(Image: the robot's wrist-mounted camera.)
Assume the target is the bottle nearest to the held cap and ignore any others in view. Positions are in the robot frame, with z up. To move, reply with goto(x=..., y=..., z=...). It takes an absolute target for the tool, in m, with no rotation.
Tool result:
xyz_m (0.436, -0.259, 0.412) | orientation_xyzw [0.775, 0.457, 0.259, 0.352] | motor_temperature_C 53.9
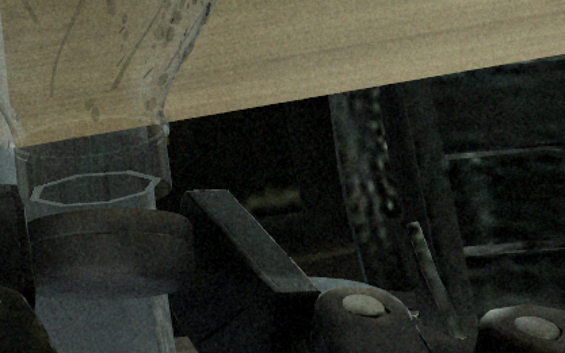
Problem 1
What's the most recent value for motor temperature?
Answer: 53.9 C

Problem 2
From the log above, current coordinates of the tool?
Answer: (0.436, -0.259, 0.412)

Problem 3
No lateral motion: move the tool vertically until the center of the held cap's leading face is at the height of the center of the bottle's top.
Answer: goto(x=0.436, y=-0.259, z=0.405)
